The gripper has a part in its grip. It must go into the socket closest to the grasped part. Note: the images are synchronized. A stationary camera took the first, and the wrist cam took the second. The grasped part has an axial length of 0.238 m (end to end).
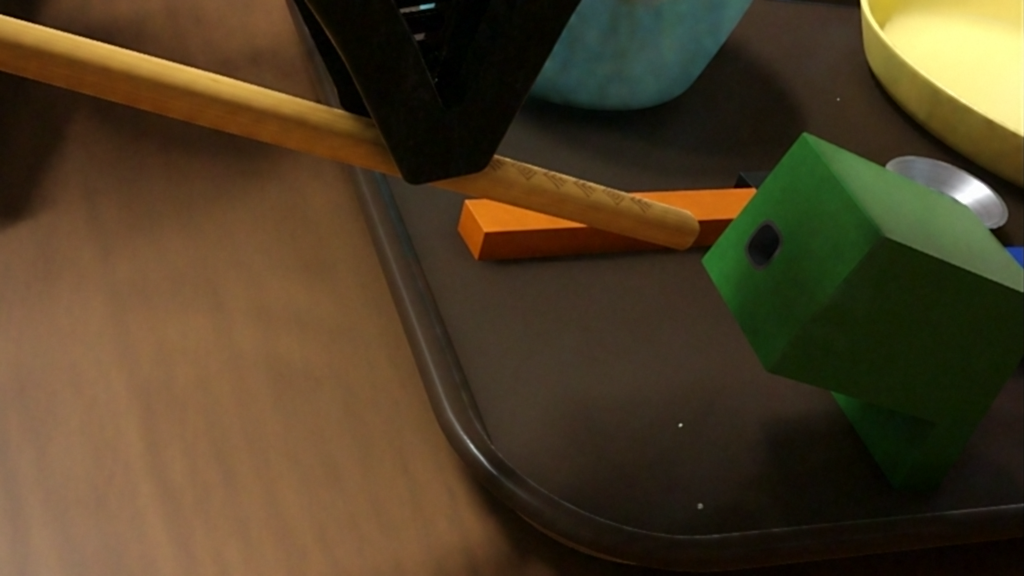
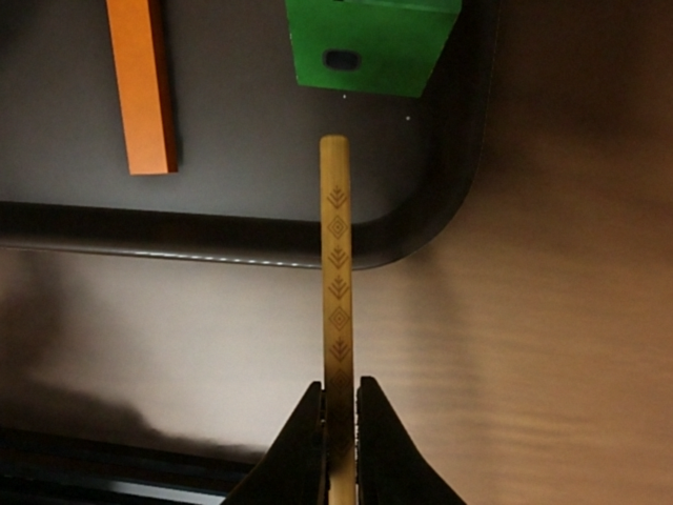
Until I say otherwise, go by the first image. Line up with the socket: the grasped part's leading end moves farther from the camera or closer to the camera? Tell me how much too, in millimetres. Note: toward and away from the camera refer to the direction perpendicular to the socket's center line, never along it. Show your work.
The first image: leading end at [687, 231], socket at [763, 245]
The second image: leading end at [334, 138], socket at [341, 60]
Let g be the gap along the axis, d the offset away from the first image's camera, and s the offset downward in the first image
s ≈ 2.6 mm
In the first image it looks 14.4 mm out along the axis: 0.75 g + 0.66 d = 14.4
In the second image it looks 0.2 mm across the axis (right is positive): -0.88 d + 0.47 s = 0.2
Solving: g = 18.2 mm, d = 1.2 mm
Answer: 1.2 mm closer

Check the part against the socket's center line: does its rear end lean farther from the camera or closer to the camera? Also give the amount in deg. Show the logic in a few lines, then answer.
Leading end at [687, 231]
50 mm back along its center line: [481, 174]
If it were straight, that would be at [472, 153]
The difference has a component of 14.3 px closer to the camera
At about 2.7 px/mm, that's 14.3 / 2.7 = 5.3 mm
Its rear end leans asin(5.3 / 50) = 6° that way, so its leading end points farther from the camera
Answer: 6 degrees closer

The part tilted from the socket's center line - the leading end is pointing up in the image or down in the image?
Up
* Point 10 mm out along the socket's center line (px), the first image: [727, 231]
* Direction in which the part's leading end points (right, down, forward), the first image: [0.79, 0.17, 0.59]
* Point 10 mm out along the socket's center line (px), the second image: [337, 100]
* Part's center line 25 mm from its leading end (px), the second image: [336, 240]
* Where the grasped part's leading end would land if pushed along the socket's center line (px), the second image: [341, 67]
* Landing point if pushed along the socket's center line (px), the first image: [755, 256]

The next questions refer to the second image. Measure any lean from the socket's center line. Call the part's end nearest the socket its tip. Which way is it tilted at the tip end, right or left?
left

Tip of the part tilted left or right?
Left
